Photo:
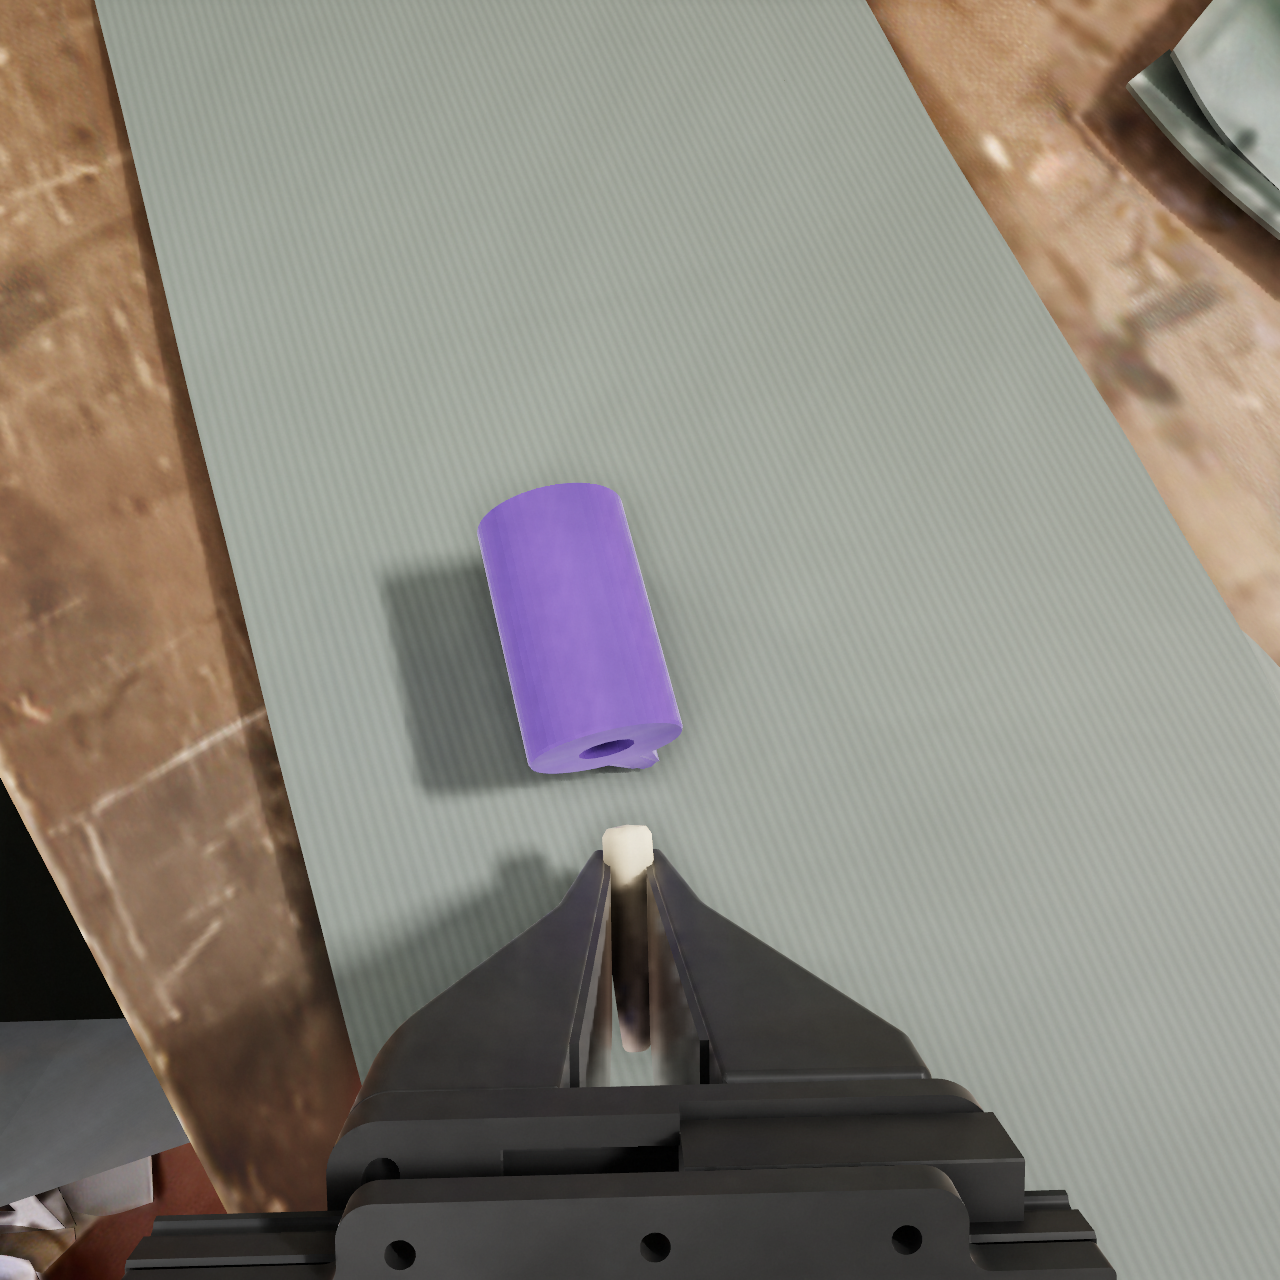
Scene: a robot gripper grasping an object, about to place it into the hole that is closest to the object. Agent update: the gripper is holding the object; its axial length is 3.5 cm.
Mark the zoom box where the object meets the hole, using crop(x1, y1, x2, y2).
crop(420, 590, 830, 1000)
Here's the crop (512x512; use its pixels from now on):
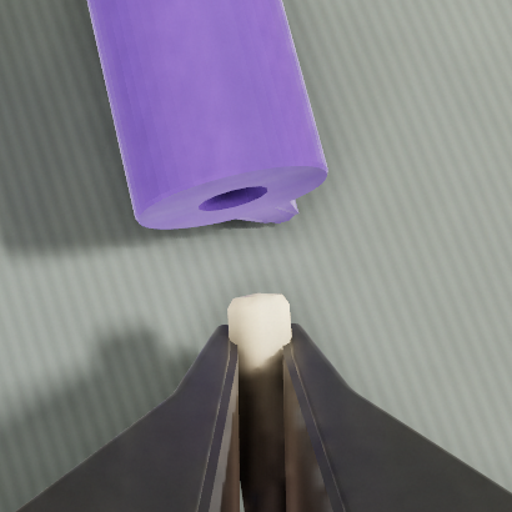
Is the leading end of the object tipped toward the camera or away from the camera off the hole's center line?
Toward
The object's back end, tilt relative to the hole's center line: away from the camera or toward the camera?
Away
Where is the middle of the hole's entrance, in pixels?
[233, 198]
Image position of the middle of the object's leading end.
[257, 293]
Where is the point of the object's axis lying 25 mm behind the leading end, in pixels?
[270, 490]
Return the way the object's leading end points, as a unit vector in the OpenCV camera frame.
[-0.07, -0.97, 0.22]
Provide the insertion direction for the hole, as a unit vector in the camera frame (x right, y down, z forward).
[-0.24, -0.92, 0.31]
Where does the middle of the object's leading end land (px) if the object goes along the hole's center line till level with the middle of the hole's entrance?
[234, 197]
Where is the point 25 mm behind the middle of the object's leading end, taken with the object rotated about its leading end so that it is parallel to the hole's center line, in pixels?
[305, 486]
